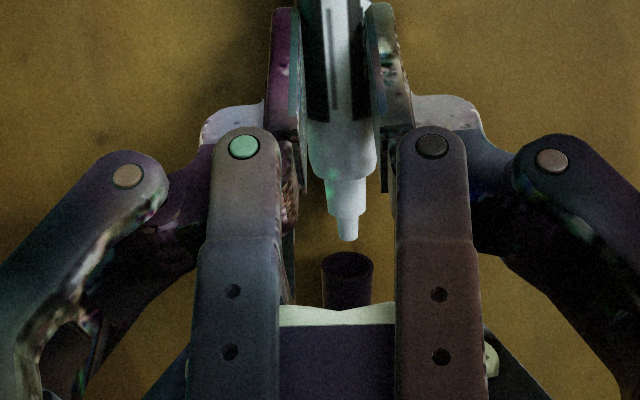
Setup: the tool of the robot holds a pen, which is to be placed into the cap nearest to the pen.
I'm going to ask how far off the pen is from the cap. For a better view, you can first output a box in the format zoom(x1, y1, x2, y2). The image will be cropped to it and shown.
zoom(270, 130, 460, 320)
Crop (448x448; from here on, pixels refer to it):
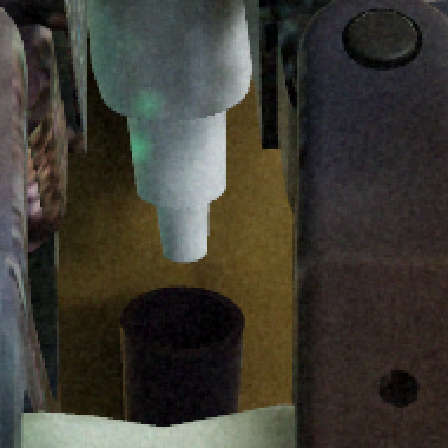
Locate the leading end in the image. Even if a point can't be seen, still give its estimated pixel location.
[185, 250]
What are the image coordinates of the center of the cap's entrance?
[182, 319]
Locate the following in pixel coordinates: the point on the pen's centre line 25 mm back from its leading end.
[172, 47]
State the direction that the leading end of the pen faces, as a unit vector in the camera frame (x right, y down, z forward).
[0.07, 0.88, 0.48]
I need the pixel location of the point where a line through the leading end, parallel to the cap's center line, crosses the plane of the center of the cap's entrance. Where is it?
[184, 320]
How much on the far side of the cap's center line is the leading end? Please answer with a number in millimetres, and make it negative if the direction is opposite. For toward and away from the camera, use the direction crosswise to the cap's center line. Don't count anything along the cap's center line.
-0.1
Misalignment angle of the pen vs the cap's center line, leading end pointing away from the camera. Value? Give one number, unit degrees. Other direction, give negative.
0.7
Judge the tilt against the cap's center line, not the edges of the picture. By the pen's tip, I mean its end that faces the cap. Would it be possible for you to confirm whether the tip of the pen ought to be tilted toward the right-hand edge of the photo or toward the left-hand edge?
It ought to be tilted toward the left-hand edge.
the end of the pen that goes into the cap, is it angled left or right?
right
